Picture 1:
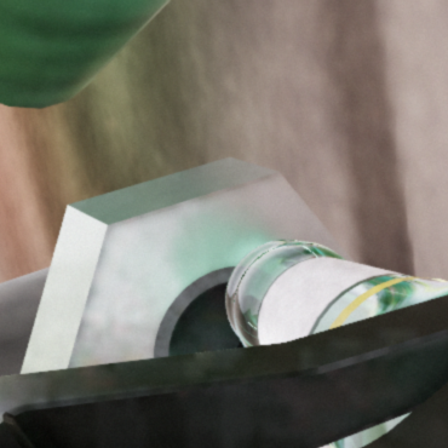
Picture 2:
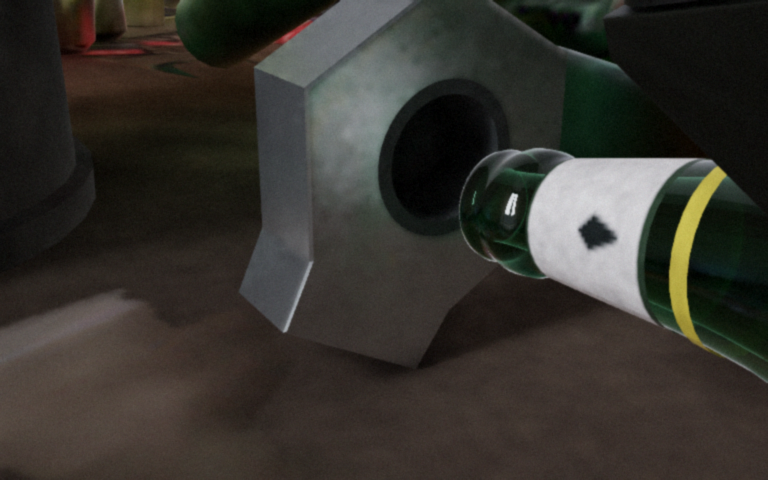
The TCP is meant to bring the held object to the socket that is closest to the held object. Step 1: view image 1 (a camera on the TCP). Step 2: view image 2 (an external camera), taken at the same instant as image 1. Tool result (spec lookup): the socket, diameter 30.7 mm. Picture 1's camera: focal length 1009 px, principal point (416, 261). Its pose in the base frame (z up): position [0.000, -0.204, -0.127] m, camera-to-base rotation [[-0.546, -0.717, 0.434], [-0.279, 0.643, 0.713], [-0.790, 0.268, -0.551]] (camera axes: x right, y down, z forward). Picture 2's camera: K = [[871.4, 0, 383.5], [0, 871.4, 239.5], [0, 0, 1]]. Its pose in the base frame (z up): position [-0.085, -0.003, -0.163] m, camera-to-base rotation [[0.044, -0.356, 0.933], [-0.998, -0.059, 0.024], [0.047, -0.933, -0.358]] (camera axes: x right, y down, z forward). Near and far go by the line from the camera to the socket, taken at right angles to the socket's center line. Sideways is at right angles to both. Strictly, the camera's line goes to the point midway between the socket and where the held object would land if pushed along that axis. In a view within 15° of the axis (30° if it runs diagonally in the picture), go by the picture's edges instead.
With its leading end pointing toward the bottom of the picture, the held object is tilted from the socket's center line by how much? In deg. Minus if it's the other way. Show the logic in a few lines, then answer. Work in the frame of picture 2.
Leading end at (497, 204)
50 mm back along its center line: (674, 242)
If it were straight, that would be at (661, 280)
The difference has a component of 40.3 px toward the top of the picture
At about 5.19 px/mm, that's 40.3 / 5.19 = 7.8 mm
Its back end leans asin(7.8 / 50) = 9° that way, so its leading end points toward the bottom of the picture
=> +9

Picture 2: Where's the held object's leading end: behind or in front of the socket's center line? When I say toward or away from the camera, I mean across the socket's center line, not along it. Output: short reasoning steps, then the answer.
Picture 2: leading end at (497, 204), socket at (446, 159)
Picture 1: leading end at (277, 294), socket at (230, 345)
Let g be the gap along the axis, d the offset away from picture 2's camera, and s the offset downward in picture 2
s ≈ 4.8 mm
In picture 2 it looks 15.4 mm out along the axis: 0.64 g + 0.77 d - 0.01 s = 15.4
In picture 1 it looks 2.9 mm out along the axis: 0.54 g - 0.3 d + 0.79 s = 2.9
Solving: g = 6.5 mm, d = 14.7 mm
=> behind

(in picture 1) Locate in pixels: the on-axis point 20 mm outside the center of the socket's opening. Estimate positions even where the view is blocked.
(273, 370)

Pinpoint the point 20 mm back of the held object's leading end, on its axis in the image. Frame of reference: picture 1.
(311, 315)

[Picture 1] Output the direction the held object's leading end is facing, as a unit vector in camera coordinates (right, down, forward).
[-0.48, -0.20, 0.85]

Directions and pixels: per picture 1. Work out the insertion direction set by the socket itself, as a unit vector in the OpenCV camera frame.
[-0.61, -0.22, 0.76]

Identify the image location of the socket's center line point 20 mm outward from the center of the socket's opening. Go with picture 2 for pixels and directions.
(501, 182)

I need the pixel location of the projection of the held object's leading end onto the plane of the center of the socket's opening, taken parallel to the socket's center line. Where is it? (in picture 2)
(480, 196)

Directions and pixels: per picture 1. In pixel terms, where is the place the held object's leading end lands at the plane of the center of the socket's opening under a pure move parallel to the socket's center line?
(264, 287)

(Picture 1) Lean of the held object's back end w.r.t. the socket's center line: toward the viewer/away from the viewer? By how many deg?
toward, 8°
